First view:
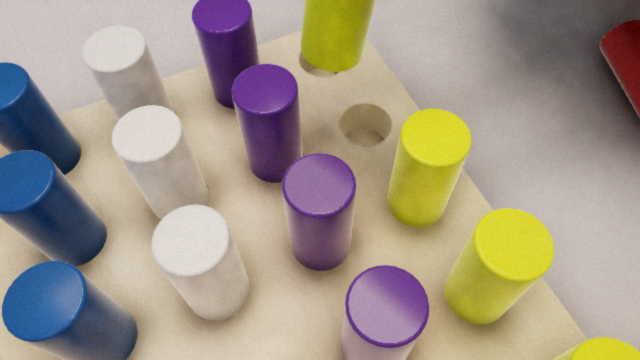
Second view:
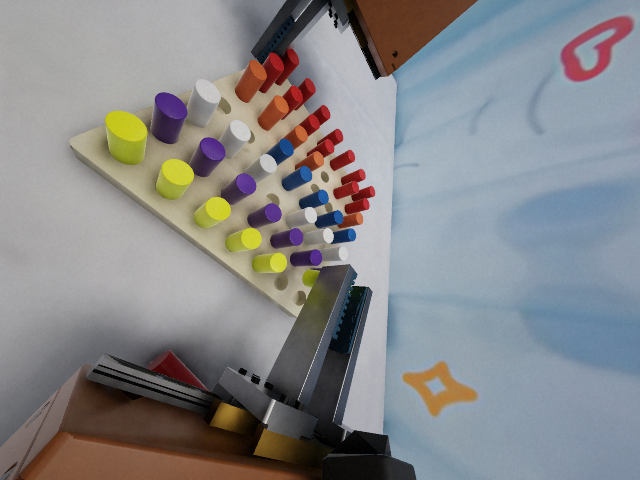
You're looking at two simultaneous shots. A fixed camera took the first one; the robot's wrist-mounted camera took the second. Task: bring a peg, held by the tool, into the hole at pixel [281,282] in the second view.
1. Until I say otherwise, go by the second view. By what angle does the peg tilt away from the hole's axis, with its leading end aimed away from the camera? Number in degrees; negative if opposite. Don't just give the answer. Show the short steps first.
If it were straight, the peg would be seen about 41° from end-on
It's seen about 37° from end-on
Its rear end leans 41 - 37 = 4° closer to the camera, so its leading end points farther from the camera
So: 4
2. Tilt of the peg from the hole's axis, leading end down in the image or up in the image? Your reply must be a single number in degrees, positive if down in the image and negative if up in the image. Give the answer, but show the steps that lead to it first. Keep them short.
Leading end at (309, 278)
10 mm back along its center line: (316, 279)
If it were straight, that would be at (317, 278)
The difference has a component of 1.5 px down in the image
At about 1.3 px/mm, that's 1.5 / 1.3 = 1.2 mm
Its rear end leans asin(1.2 / 10) = 7° that way, so its leading end points up in the image
So: -7
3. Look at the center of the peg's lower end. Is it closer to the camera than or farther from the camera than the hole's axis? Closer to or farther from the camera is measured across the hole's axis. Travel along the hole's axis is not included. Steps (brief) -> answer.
The second view: leading end at (309, 278), hole at (281, 282)
The first view: leading end at (331, 50), hole at (365, 123)
Let g be the gap along the axis, d the offset away from the second view's camera, and s the offset downward in the second view
s ≈ -4.4 mm
In the second view it looks 21.9 mm out along the axis: 0.55 g + 0.84 d + 0.02 s = 21.9
In the first view it looks -9.4 mm across the axis (right is positive): -0.91 d + 0.41 s = -9.4
Solving: g = 27.2 mm, d = 8.3 mm
So: Farther
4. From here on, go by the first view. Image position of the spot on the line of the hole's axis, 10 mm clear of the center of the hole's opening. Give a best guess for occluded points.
(368, 100)
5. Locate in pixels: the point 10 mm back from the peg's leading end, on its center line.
(337, 15)
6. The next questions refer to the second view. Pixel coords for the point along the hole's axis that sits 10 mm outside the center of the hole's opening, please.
(288, 282)
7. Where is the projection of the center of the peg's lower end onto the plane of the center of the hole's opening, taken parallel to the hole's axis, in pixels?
(289, 277)
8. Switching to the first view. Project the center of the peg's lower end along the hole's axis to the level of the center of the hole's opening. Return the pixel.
(331, 121)
